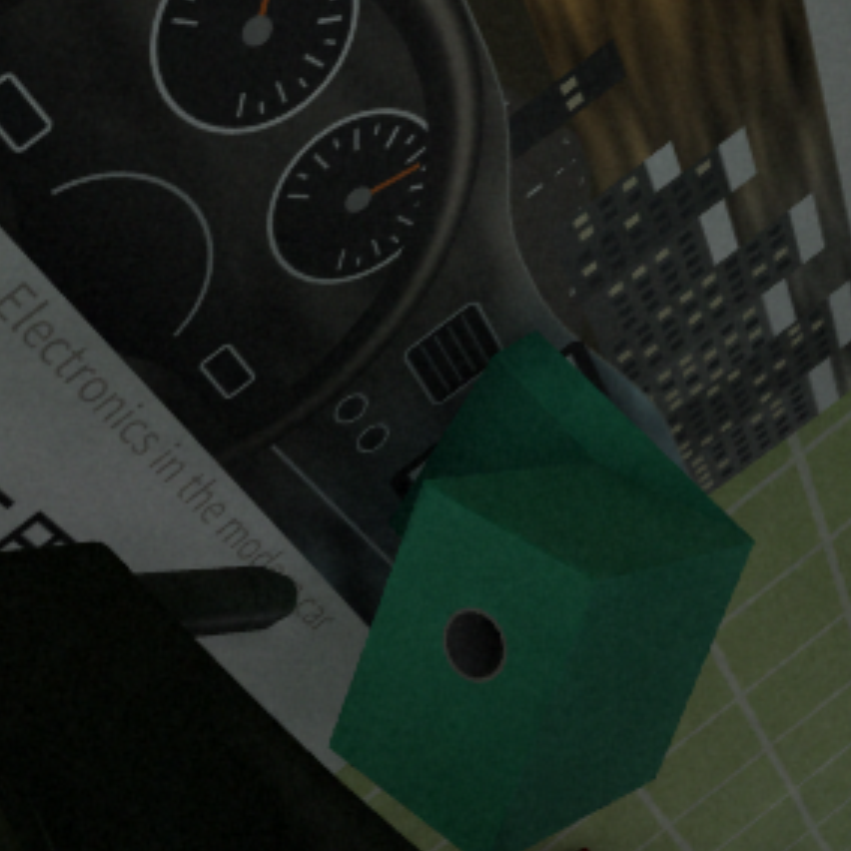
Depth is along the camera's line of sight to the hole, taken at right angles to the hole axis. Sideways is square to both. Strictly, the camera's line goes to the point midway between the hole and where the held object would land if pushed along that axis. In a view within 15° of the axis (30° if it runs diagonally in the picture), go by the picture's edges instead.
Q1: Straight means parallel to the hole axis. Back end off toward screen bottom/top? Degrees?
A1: Toward screen top, 3.9°
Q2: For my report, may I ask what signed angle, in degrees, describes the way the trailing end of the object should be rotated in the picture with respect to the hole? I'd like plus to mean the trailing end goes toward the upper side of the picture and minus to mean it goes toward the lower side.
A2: -3.9°
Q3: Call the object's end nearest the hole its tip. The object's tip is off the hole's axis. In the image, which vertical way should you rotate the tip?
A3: Up
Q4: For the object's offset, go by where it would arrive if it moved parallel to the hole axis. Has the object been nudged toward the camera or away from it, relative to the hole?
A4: Away from it
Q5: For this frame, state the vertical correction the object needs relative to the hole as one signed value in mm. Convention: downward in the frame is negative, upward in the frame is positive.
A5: -9 mm
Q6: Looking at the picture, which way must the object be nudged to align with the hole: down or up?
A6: Down
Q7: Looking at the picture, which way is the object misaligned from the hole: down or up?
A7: Up
